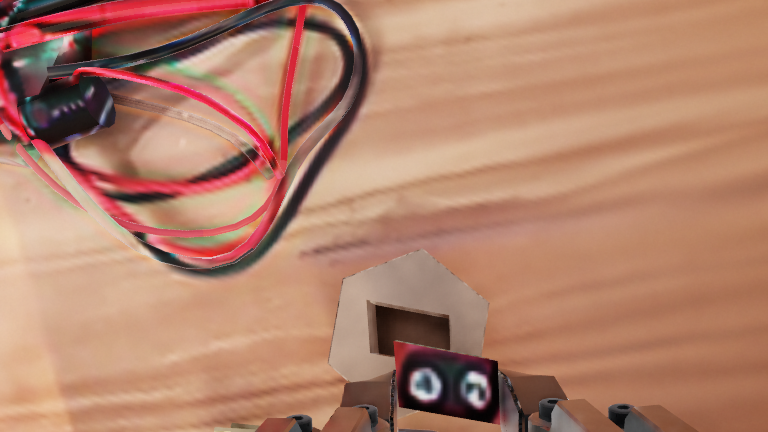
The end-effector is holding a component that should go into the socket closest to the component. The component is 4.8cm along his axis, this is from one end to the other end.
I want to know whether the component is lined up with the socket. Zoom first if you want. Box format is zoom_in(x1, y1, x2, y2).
zoom_in(300, 162, 570, 432)
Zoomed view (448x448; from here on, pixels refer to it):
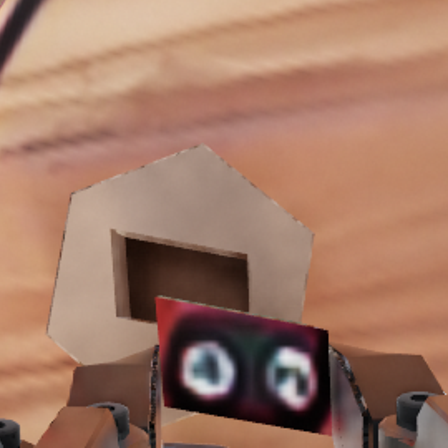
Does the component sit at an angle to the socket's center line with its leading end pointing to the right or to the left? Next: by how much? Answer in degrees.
left, 4°
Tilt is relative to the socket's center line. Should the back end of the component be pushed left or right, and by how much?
Left, 4°
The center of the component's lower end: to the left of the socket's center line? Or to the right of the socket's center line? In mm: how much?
right, 10.2 mm
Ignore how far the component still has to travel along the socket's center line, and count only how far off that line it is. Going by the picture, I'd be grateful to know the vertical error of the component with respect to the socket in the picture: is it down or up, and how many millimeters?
Down, 12.7 mm
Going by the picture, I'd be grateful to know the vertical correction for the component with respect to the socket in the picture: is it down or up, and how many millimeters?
Up, 12.7 mm
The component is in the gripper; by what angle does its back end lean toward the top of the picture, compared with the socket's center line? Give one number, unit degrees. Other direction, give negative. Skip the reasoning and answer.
-2
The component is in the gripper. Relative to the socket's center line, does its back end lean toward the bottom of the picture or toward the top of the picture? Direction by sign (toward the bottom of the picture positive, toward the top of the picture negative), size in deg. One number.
+2
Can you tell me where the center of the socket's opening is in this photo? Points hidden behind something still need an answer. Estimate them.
(179, 284)
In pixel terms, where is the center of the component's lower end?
(231, 352)
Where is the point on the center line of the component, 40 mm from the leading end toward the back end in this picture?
(241, 364)
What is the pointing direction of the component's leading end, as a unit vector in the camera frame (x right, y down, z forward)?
[0.03, 0.14, 0.99]
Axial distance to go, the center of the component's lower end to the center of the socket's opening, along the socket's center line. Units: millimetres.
Can't tell exactly when looking along the axis: roughly 0 to 16 mm. A side view would settle it.
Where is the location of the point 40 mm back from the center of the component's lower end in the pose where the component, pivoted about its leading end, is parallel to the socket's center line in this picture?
(225, 357)
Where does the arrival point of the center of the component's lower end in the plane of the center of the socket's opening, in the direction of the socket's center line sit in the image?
(233, 351)
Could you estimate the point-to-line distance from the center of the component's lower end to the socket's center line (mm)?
16.3 mm
